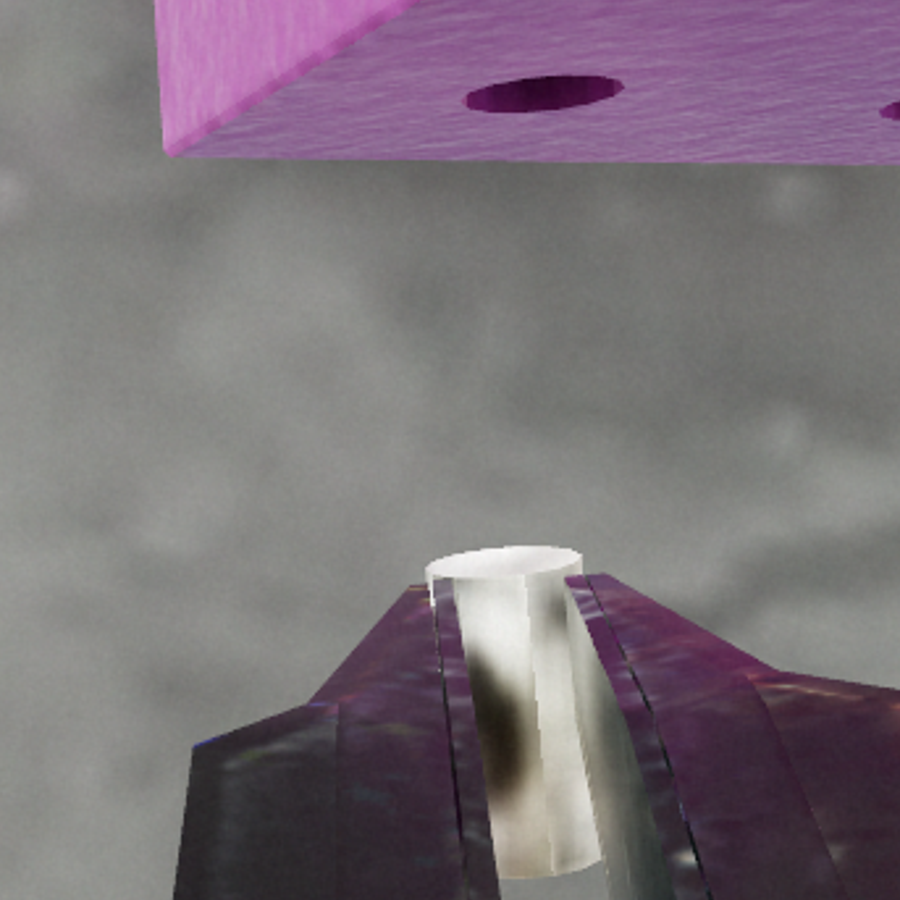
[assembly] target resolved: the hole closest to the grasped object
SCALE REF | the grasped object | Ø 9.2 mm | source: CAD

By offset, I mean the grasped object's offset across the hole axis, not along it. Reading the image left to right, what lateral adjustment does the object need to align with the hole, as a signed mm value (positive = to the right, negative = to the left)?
+4.6 mm
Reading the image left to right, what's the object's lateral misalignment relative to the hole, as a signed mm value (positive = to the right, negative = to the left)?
-4.6 mm
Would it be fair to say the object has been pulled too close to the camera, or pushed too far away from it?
pulled
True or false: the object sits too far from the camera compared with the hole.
False
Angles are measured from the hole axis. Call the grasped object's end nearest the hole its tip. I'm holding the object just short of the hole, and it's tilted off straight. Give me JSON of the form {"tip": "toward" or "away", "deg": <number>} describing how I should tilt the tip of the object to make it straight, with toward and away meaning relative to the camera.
{"tip": "away", "deg": 11}
